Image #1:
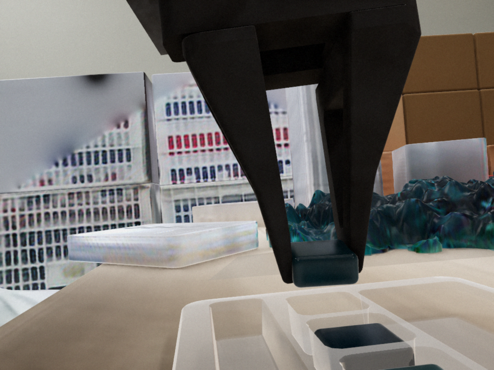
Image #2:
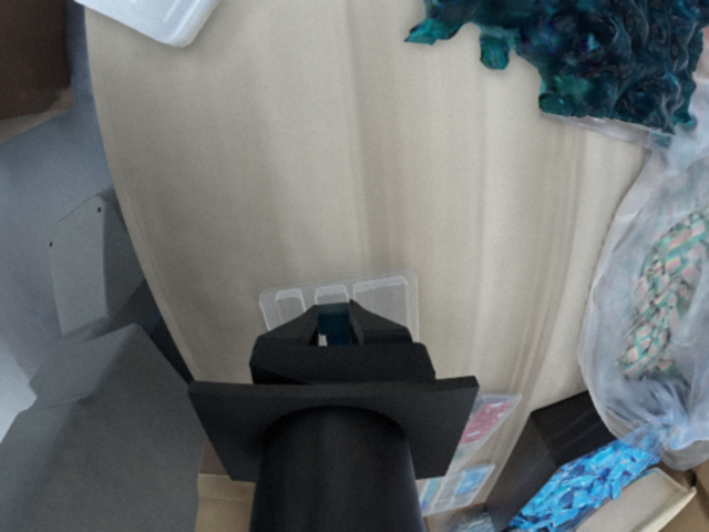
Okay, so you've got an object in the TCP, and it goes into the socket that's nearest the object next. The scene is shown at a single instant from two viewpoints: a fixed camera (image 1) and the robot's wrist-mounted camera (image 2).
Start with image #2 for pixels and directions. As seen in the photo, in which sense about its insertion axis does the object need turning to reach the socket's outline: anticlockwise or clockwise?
anticlockwise

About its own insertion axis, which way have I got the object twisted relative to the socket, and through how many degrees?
Clockwise, through 6 degrees.

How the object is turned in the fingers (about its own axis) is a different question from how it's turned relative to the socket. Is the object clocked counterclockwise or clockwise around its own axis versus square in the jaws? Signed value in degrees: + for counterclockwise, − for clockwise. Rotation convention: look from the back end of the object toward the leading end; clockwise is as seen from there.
+2

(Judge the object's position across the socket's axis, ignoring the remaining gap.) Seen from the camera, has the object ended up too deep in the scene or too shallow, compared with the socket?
Too shallow

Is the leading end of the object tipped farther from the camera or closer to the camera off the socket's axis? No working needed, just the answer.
Closer

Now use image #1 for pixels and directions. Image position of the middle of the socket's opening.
[325, 302]

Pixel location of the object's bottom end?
[320, 276]

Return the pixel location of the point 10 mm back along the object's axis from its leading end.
[319, 247]

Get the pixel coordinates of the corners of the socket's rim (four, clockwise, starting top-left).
[284, 297], [345, 291], [372, 308], [300, 316]

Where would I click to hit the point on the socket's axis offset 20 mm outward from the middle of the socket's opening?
[320, 240]

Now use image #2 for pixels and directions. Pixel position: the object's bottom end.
[333, 313]

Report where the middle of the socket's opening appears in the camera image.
[333, 309]

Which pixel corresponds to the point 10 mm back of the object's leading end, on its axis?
[334, 324]

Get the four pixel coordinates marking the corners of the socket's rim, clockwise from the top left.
[313, 297], [347, 291], [352, 320], [320, 325]

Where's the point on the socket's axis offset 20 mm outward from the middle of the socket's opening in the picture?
[335, 328]

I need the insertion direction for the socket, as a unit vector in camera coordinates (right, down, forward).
[-0.11, -0.46, 0.88]

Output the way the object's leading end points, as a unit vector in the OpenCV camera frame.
[-0.12, -0.59, 0.80]

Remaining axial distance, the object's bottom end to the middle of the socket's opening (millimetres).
8 mm

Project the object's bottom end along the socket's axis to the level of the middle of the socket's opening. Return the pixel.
[332, 306]

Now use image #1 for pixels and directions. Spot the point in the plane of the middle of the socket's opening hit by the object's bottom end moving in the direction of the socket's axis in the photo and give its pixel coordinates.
[322, 300]
